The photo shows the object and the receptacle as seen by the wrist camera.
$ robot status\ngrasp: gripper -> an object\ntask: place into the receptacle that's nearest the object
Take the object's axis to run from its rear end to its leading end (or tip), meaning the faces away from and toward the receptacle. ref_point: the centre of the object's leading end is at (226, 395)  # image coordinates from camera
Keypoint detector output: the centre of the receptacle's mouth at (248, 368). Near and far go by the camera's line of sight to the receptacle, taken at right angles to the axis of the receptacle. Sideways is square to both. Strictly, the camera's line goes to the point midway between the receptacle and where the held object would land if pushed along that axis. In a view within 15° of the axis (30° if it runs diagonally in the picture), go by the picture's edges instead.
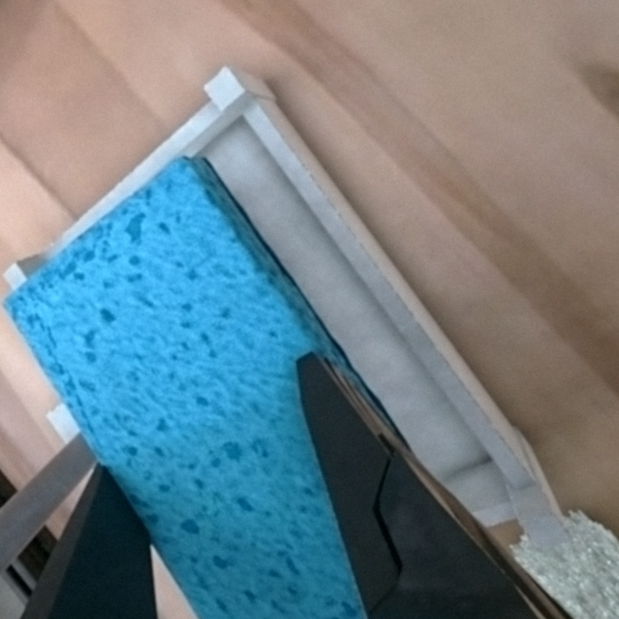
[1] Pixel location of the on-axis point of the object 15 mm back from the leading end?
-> (205, 424)
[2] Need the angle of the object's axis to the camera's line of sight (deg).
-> 30.7°
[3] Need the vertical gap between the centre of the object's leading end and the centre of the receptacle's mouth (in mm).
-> 23.8 mm
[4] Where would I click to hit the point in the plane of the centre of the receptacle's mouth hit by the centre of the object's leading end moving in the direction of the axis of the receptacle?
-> (250, 354)
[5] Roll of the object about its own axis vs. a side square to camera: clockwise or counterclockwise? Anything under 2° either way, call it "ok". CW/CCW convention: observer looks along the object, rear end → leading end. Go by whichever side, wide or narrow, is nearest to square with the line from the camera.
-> Clockwise
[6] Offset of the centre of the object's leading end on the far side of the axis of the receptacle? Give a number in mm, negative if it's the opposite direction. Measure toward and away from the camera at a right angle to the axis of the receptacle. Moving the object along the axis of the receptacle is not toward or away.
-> -4.6
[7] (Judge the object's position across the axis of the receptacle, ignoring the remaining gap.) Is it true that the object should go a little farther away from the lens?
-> Yes
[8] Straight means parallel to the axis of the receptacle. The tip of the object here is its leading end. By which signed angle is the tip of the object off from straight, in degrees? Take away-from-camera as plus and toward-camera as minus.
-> +4.7°
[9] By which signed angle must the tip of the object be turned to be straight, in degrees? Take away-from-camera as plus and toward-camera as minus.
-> -4.7°
